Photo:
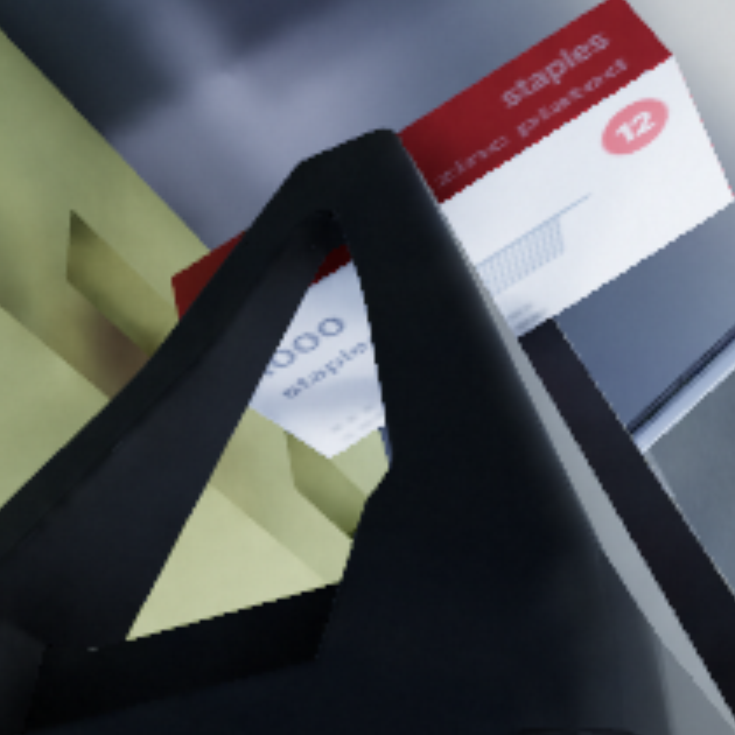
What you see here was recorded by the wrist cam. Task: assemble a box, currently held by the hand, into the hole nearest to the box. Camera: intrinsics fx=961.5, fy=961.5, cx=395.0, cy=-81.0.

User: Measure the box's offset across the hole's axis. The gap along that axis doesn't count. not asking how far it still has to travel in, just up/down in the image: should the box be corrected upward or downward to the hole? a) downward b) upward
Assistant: b
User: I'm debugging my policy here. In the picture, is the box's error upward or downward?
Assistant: Downward
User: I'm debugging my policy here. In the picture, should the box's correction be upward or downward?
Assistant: Upward
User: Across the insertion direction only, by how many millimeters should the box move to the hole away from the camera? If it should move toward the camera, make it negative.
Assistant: +5.6 mm
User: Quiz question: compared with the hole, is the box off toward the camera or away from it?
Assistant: Toward it
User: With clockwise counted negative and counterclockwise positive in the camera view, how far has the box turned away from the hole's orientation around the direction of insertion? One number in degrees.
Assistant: +10.3°
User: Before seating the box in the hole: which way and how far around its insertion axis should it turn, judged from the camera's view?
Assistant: clockwise 10.3°
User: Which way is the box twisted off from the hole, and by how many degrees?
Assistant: Counterclockwise, 10.3°
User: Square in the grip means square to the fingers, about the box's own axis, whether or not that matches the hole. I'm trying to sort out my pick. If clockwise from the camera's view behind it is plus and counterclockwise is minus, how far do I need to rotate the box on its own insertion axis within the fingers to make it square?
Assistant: 15.2°
